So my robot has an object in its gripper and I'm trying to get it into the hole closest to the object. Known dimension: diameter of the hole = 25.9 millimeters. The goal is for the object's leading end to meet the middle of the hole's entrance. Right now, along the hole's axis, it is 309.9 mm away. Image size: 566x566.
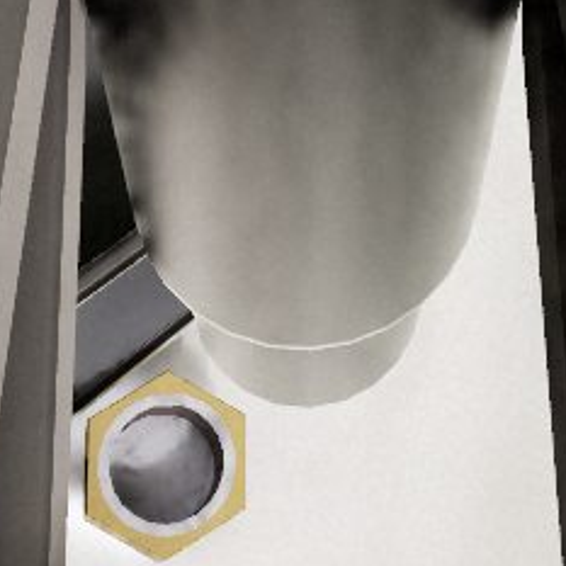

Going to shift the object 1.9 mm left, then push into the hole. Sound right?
No. That move goes the wrong way. Tilt the object's rear end 7° right and 9° down in the image, pivoting on its leading end. Move the object 1.9 mm right. Then guide it straight in.
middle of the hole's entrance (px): [166, 463]
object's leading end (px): [307, 295]
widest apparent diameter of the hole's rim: 120 px
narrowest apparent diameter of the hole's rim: 113 px
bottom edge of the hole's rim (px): [163, 524]
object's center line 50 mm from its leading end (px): [306, 103]
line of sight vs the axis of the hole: 4°
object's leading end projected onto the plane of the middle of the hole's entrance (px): [158, 463]
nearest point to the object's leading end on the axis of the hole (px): [327, 296]
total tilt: 11°
